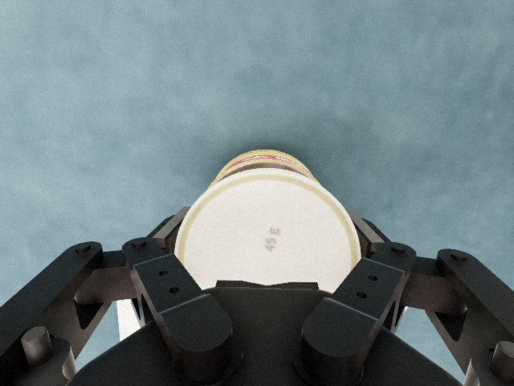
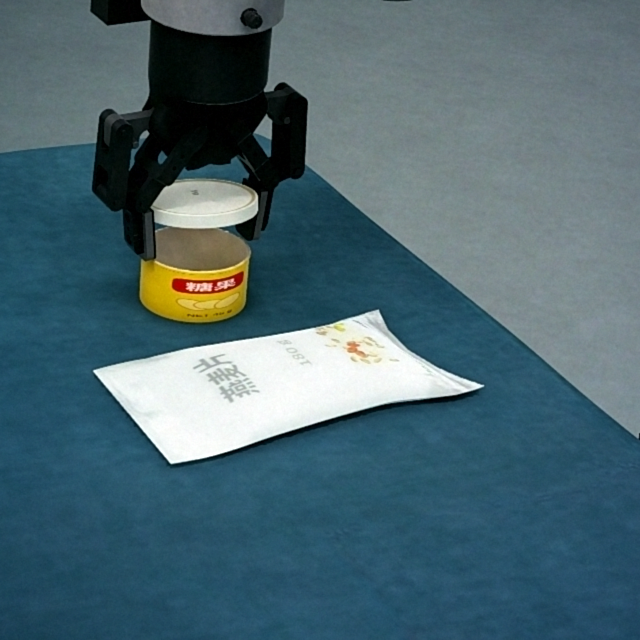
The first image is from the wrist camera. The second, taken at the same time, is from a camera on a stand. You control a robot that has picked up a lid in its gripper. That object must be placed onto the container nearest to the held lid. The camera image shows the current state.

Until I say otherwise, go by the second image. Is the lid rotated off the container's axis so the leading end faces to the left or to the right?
Right

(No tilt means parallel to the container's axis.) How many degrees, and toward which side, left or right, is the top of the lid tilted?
4.1 degrees, left

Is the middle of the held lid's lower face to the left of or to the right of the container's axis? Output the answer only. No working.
Right

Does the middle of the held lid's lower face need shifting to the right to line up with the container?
No

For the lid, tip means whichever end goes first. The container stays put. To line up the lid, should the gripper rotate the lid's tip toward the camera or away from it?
Rotate the tip 5.8° away from the camera.
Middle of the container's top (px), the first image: (265, 227)
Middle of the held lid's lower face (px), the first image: (266, 255)
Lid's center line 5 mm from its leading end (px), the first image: (266, 259)
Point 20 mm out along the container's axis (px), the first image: (265, 244)
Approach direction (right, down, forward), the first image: [0.02, -0.29, 0.96]
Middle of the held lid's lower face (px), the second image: (199, 209)
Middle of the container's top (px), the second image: (195, 247)
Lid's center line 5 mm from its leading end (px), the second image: (199, 202)
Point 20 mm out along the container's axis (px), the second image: (197, 220)
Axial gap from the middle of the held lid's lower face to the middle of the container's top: 0.028 m
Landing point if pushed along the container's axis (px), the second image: (197, 248)
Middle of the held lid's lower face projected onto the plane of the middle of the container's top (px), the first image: (265, 228)

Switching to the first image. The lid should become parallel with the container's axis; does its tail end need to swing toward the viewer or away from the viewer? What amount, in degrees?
Away, 7.1°

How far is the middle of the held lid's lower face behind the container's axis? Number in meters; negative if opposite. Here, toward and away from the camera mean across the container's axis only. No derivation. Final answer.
0.001
